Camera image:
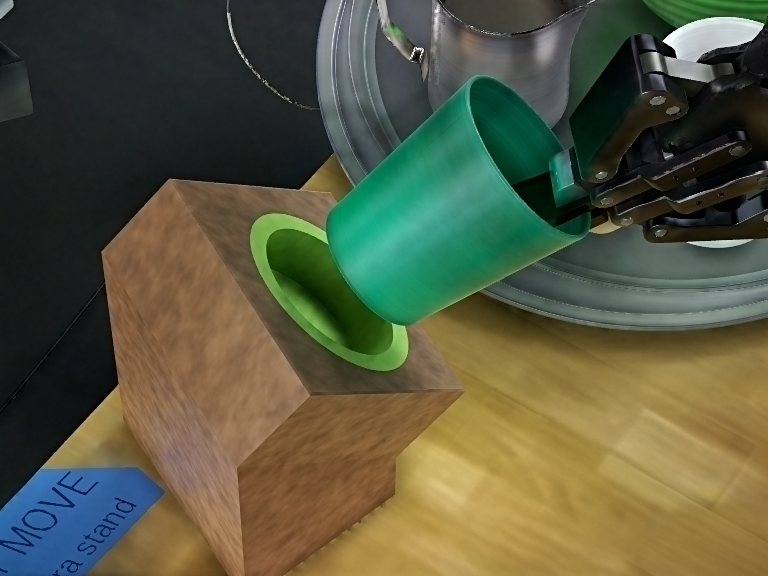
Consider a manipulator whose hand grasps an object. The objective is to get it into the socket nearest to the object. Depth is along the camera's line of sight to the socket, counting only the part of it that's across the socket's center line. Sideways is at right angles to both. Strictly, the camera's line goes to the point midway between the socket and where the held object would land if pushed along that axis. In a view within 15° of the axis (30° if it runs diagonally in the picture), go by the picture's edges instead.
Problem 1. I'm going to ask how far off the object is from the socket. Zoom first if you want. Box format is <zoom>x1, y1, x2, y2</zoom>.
<zoom>170, 40, 580, 450</zoom>
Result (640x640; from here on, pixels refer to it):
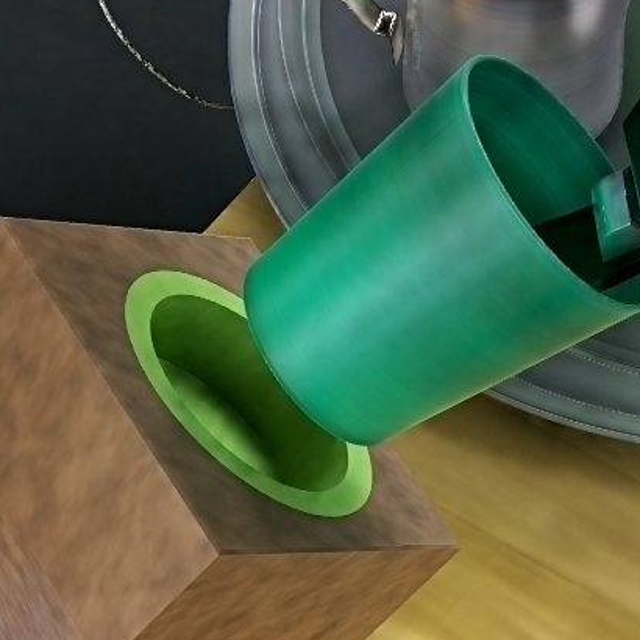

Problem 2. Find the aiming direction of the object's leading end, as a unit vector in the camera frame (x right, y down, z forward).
[-0.75, 0.52, 0.41]

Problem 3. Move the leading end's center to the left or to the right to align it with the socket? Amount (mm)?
4.8 mm left

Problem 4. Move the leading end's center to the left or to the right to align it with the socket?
left

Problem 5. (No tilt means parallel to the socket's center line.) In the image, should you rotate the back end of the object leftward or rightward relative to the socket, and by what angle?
Leftward, 9°

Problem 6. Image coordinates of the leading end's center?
(312, 355)

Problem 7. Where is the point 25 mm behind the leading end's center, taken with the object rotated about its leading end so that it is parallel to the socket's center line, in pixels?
(376, 292)

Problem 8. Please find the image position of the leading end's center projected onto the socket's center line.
(302, 339)

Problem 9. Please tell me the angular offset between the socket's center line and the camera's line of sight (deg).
64

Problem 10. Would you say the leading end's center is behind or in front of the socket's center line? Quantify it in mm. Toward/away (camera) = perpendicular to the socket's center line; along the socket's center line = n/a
3.0 mm in front

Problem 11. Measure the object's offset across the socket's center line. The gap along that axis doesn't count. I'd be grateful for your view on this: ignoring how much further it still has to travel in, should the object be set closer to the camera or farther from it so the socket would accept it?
farther

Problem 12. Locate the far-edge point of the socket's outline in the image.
(288, 353)

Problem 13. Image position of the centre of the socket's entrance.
(250, 391)

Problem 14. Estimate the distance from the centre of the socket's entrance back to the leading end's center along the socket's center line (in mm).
21.2

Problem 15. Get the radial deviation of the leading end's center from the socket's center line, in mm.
5.7
